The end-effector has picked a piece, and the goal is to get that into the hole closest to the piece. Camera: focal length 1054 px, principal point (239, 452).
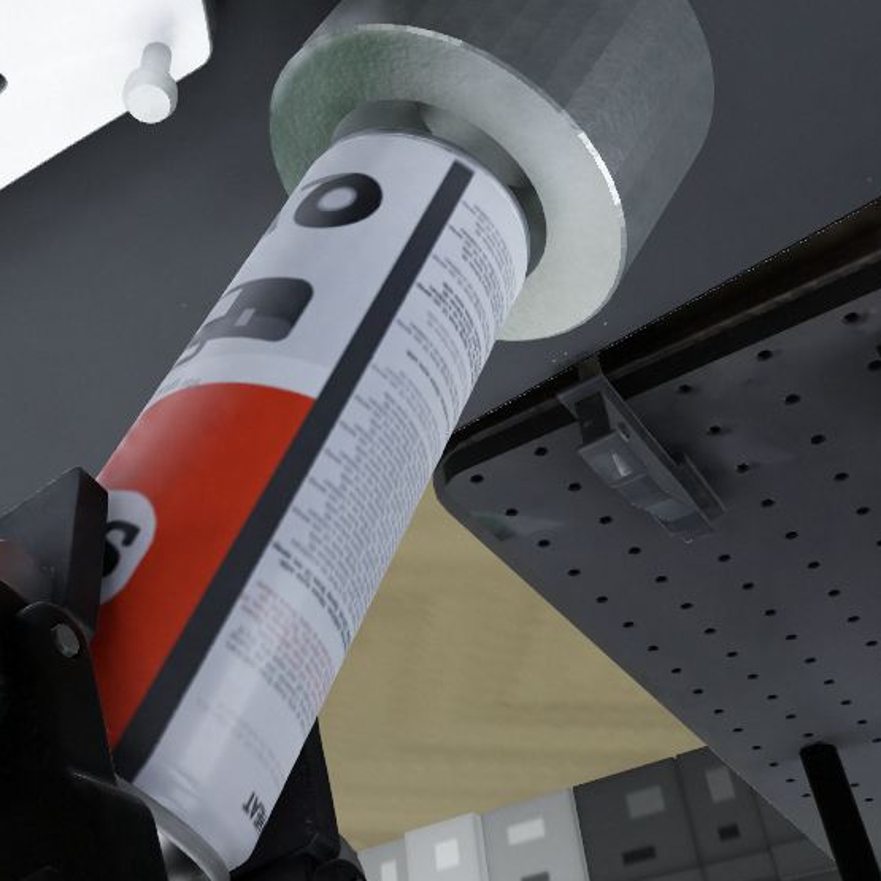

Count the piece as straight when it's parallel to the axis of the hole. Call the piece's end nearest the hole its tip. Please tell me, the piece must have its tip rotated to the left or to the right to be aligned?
To the right.
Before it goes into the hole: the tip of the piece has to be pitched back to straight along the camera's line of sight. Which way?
Toward the lens
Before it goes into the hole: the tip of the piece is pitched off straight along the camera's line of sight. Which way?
Away from the lens
